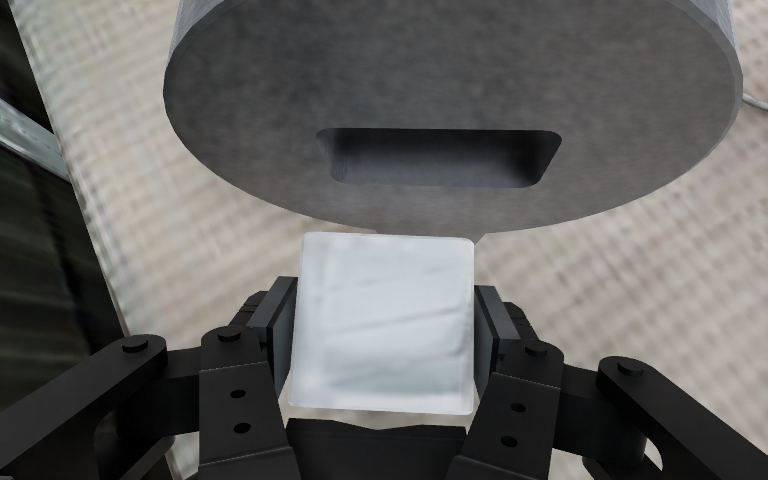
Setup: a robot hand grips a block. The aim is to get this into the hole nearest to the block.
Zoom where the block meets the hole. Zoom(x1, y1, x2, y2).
zoom(210, 20, 660, 470)
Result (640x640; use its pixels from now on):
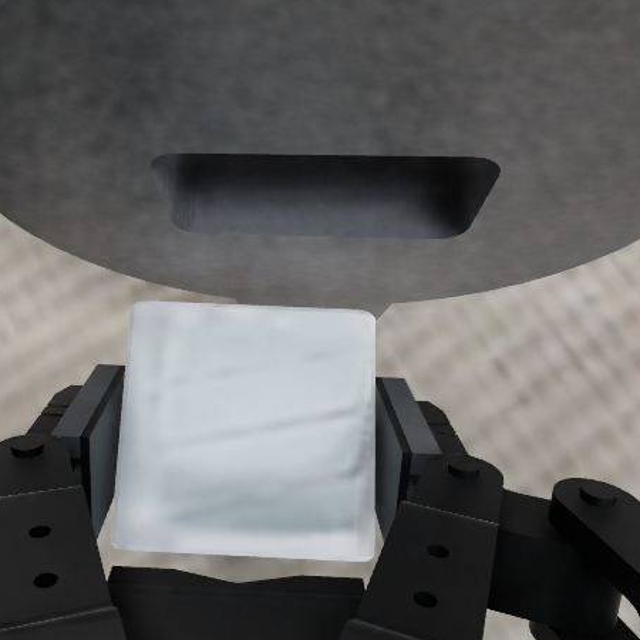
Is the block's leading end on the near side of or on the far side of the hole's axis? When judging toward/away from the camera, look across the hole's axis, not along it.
far side
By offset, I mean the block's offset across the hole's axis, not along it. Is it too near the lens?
No
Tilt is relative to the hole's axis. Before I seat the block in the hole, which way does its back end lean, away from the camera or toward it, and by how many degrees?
Away from the camera, by 3 degrees.
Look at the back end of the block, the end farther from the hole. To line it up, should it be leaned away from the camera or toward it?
Toward it
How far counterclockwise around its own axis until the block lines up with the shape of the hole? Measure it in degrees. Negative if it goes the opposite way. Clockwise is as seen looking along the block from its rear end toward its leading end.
4
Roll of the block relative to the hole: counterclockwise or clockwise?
clockwise
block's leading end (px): x=252, y=317
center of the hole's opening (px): x=319, y=200
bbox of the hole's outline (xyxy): [142, 152, 509, 239]
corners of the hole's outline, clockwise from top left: x=142, y=152, x=509, y=157, x=462, y=239, x=176, y=233
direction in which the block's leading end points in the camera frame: [0.05, -0.97, 0.23]
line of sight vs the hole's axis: 64°
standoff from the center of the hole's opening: 12 mm
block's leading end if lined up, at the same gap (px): x=317, y=262
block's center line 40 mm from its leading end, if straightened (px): x=242, y=501
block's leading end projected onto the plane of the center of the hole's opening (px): x=255, y=268
